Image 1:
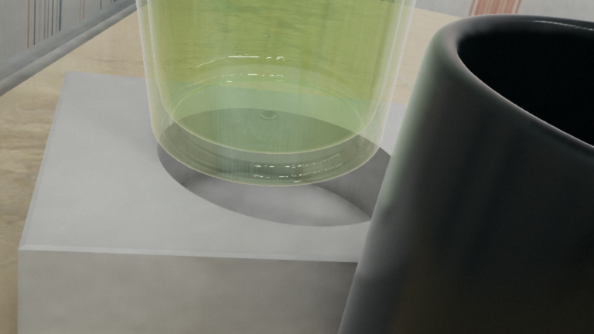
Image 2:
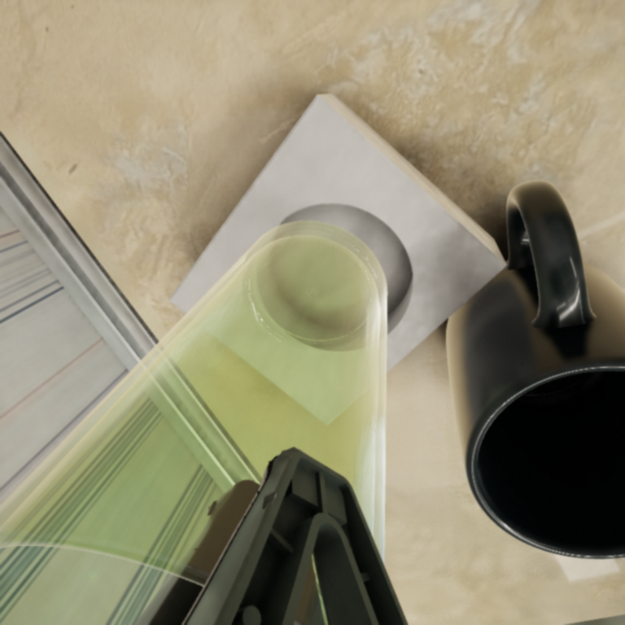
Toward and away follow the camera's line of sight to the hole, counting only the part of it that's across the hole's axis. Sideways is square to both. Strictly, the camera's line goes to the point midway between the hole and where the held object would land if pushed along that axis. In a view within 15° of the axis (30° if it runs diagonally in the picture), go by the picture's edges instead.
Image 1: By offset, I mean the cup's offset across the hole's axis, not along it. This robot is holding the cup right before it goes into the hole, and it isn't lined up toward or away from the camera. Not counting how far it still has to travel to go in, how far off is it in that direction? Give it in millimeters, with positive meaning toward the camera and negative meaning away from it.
-3.6 mm
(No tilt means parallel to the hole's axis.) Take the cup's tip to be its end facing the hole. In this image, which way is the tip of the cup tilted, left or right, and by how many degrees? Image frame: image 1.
Right, 6 degrees
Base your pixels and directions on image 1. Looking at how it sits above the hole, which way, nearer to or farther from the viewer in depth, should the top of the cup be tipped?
Away from the viewer
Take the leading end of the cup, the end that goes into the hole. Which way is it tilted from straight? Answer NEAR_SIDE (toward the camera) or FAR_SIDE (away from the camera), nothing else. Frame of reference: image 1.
FAR_SIDE
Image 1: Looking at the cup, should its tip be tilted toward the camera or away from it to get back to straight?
toward
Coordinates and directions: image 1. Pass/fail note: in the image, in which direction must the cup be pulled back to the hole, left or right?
Right
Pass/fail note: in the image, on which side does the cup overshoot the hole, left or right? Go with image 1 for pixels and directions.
Left
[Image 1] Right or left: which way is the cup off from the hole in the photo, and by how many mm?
Left, 5.8 mm
